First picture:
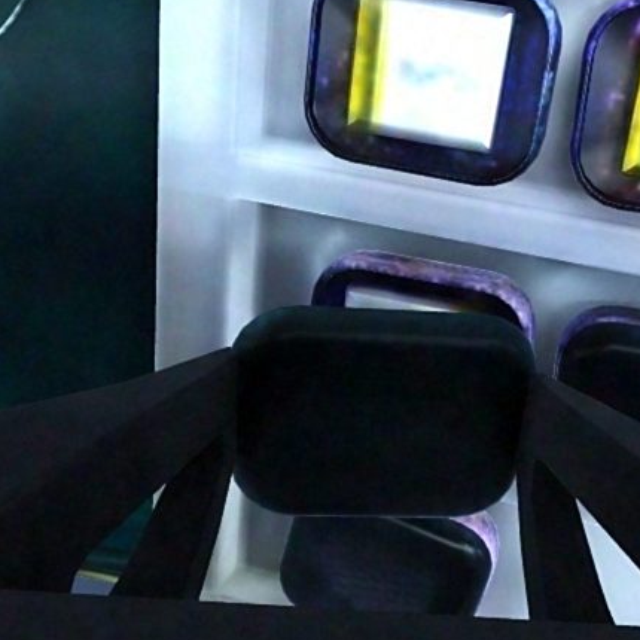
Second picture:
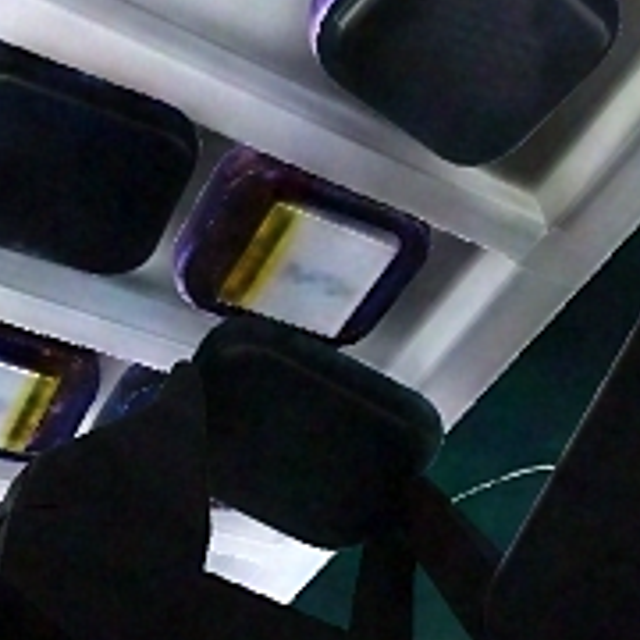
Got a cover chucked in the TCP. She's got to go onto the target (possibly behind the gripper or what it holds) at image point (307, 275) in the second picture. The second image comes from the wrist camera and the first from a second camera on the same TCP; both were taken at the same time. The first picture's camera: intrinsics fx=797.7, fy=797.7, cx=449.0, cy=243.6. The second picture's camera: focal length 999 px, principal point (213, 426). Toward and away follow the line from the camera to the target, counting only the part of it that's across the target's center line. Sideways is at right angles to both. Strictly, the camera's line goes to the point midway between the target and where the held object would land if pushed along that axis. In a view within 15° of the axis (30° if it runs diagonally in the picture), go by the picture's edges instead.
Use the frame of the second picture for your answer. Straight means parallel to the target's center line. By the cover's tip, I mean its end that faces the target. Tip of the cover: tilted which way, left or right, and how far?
9° to the right

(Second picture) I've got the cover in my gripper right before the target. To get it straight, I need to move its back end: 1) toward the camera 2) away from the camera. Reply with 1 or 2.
2

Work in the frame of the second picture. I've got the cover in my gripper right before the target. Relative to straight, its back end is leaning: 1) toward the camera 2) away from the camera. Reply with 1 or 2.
1

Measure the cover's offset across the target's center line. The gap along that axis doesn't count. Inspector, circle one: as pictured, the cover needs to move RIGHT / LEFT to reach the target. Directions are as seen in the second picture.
Right

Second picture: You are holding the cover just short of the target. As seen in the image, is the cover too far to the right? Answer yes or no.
No

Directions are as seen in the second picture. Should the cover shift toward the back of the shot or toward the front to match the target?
Toward the front

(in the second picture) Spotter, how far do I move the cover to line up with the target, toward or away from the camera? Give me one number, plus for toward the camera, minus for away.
+3.8 mm

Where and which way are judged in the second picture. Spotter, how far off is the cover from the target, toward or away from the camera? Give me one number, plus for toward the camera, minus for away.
-3.8 mm
